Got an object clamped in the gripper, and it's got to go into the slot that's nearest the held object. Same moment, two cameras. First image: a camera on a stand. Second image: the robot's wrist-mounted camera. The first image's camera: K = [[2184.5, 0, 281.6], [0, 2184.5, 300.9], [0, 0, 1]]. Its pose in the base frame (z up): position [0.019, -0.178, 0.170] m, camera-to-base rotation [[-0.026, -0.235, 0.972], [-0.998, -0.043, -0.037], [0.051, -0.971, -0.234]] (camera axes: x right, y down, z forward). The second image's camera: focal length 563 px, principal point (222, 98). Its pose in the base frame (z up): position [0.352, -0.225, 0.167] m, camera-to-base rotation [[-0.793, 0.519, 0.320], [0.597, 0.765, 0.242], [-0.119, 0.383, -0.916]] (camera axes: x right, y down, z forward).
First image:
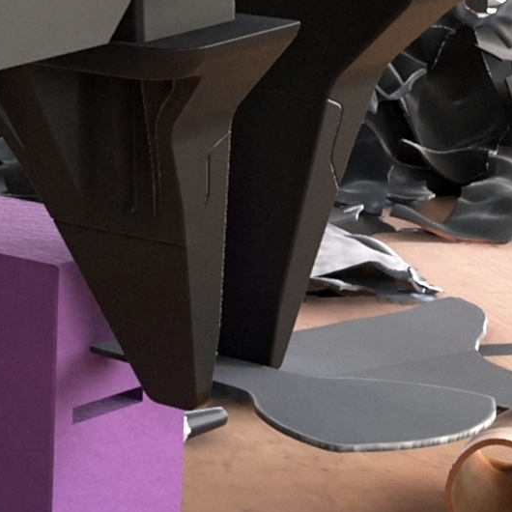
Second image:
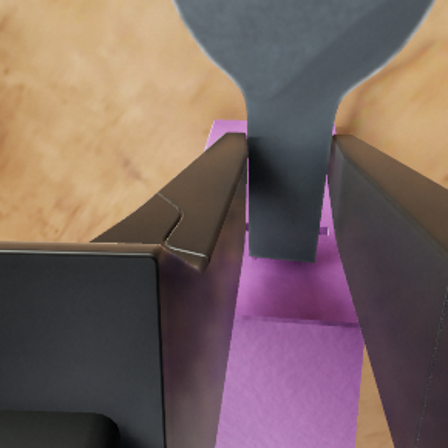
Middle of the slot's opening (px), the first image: (108, 404)
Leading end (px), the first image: (114, 343)
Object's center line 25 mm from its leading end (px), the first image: (225, 372)
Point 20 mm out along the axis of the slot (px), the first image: (198, 427)
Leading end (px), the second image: (281, 258)
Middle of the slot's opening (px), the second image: (283, 228)
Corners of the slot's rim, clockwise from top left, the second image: (239, 222), (328, 226), (328, 235), (238, 230)
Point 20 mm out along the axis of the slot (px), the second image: (284, 151)
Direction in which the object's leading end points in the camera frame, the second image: [-0.01, 0.93, 0.37]
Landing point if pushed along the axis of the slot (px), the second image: (281, 261)
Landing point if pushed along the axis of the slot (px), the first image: (111, 342)
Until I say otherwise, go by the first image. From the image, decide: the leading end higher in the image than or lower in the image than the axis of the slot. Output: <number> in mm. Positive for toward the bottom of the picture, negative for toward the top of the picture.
-11
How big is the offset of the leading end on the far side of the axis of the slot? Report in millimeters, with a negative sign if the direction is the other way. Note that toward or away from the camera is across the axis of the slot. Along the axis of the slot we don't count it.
-4
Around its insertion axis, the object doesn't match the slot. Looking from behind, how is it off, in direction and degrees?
Clockwise by 3°
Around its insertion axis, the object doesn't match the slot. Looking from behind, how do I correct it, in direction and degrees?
Counter-clockwise by 3°
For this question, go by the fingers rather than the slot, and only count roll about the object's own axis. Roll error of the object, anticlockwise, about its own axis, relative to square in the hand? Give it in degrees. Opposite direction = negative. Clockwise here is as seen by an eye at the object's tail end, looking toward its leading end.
-8
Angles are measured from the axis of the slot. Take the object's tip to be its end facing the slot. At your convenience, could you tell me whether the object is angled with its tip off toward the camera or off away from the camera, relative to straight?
Away
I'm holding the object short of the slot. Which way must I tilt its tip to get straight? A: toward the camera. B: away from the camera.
A
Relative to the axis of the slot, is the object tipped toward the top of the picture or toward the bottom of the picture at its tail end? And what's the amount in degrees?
1 degree down
